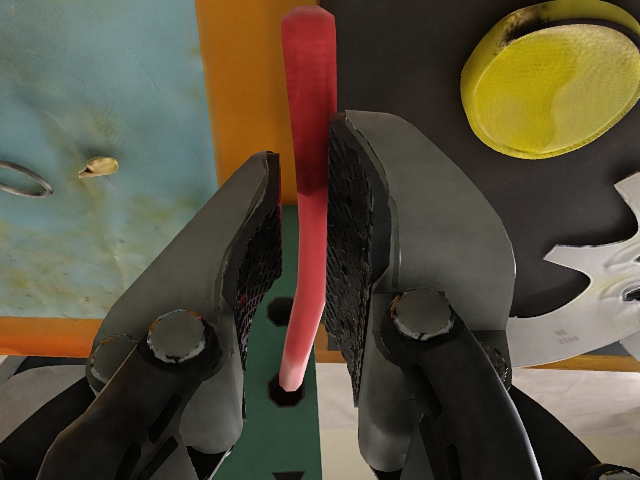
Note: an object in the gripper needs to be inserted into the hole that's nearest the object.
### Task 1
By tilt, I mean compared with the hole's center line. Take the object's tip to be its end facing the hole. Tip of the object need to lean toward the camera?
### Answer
Yes
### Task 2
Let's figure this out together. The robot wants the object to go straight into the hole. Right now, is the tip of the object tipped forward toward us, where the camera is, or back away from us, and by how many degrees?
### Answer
Back away from us, 6 degrees.
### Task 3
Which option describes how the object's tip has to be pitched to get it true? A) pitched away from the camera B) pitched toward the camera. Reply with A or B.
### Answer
B
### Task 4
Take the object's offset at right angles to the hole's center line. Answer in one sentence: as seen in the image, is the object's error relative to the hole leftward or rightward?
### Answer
Its error is rightward.
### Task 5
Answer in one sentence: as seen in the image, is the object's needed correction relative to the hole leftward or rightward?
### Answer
Its needed correction is leftward.
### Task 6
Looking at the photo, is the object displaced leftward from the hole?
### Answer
No
